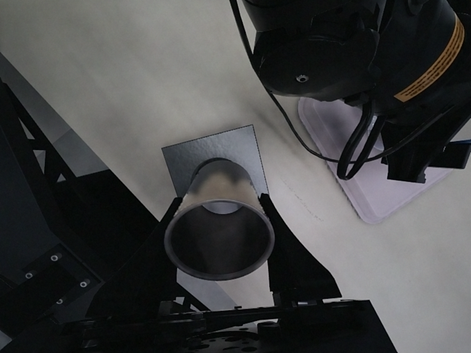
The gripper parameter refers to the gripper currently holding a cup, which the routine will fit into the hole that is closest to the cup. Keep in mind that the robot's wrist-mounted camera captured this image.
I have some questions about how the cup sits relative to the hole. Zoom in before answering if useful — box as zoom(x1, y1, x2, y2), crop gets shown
zoom(140, 140, 310, 310)
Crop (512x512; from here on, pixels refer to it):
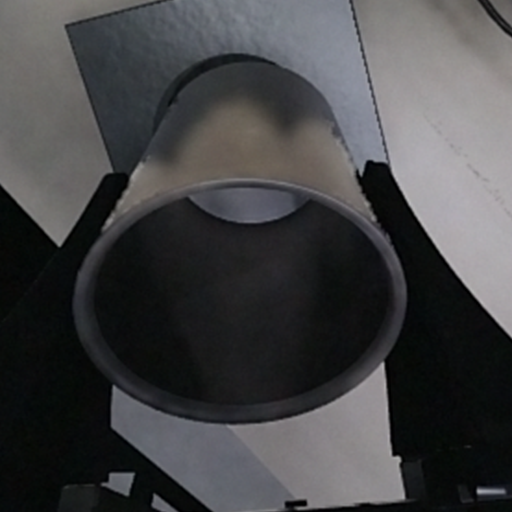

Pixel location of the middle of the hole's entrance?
[237, 136]

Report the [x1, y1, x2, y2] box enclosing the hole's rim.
[152, 53, 319, 216]

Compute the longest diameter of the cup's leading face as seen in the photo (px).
178

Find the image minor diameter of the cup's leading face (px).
158

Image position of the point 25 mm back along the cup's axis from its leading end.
[250, 181]

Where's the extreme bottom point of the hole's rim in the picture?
[238, 216]

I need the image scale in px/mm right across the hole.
2.4

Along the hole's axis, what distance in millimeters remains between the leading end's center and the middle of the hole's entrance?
Unclear from nearly end-on: about 0 to 17 mm. A look from the side would help.

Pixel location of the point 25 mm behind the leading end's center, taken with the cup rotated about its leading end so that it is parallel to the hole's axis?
[249, 163]

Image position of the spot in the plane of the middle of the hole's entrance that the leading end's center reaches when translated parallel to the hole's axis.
[252, 140]

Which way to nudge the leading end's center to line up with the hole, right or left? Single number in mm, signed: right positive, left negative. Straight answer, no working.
-6.5

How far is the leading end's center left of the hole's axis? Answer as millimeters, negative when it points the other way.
-6.5

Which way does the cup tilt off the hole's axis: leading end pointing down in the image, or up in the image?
Up

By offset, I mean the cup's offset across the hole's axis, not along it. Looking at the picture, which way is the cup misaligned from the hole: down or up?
Down

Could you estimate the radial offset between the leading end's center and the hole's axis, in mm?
6.6

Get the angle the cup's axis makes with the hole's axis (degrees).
15
